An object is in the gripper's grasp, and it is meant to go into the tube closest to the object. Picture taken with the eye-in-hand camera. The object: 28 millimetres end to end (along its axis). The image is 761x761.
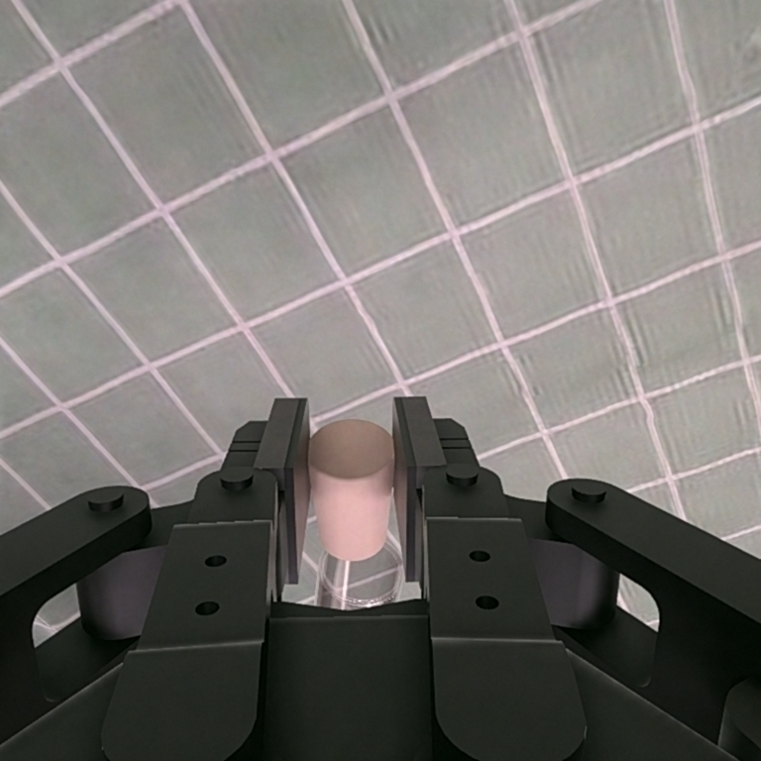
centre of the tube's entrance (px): (361, 566)
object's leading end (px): (353, 535)
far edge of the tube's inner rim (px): (366, 537)
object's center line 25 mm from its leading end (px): (351, 457)
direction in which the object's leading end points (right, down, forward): [-0.01, 0.78, 0.62]
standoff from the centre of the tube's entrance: 1.2 mm
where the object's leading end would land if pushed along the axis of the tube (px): (352, 538)
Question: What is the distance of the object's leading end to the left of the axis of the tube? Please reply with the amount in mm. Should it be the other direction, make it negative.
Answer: 3.1
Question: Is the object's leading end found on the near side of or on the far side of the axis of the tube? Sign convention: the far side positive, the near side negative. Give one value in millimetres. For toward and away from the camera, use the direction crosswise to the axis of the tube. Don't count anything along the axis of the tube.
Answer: 7.5
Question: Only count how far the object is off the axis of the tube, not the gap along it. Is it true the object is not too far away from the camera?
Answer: No
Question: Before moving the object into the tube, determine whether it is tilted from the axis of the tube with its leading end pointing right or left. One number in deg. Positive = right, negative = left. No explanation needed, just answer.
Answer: 7
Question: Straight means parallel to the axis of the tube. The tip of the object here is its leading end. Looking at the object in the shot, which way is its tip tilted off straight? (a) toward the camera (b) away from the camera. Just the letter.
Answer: b
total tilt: 7 deg
